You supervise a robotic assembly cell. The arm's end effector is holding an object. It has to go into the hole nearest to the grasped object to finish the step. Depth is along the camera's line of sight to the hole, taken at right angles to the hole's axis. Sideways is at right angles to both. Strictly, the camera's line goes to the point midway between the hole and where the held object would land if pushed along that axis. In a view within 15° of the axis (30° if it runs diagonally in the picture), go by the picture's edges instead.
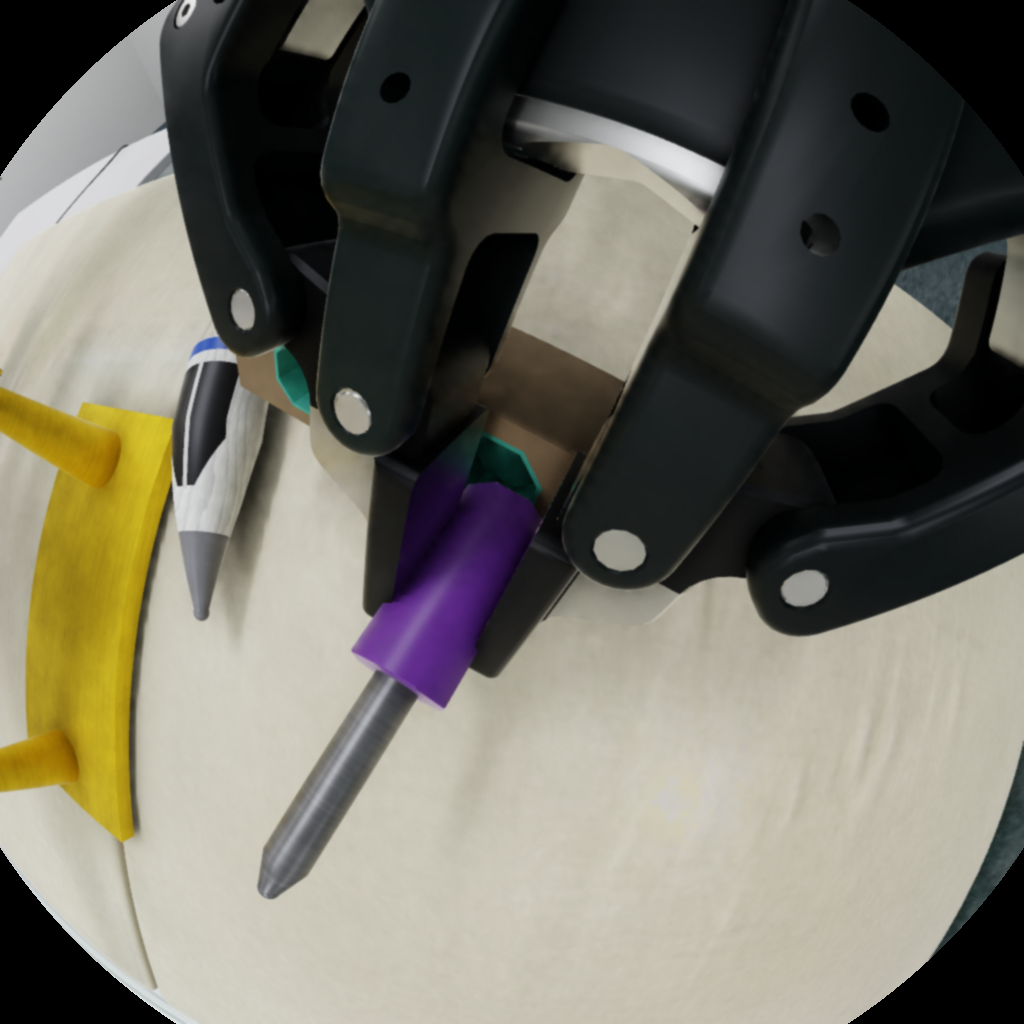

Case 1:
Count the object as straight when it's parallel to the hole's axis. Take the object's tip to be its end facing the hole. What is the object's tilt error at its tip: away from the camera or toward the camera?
The tip is off by 8° toward the camera.

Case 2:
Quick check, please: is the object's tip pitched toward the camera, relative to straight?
Yes

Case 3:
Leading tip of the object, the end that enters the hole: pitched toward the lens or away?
Toward the lens

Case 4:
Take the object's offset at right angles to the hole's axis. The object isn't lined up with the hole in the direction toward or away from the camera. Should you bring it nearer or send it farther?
Nearer

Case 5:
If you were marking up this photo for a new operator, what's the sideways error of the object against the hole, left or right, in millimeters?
Right, 6 mm

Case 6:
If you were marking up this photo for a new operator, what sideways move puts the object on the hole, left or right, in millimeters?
Left, 6 mm

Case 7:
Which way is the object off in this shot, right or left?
It's off to the right.
